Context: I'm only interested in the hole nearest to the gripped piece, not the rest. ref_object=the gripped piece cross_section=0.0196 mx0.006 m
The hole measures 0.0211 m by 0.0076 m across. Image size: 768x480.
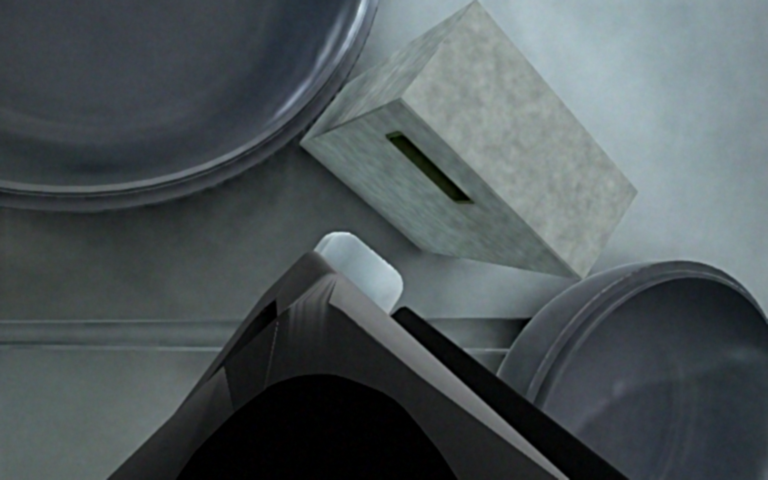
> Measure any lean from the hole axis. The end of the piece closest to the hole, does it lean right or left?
It leans left.
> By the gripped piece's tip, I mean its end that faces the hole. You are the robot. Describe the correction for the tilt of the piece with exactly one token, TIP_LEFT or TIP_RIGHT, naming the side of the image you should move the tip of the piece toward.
TIP_RIGHT
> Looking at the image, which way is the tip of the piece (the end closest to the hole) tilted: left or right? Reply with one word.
left
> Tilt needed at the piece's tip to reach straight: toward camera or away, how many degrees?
Toward, 5°
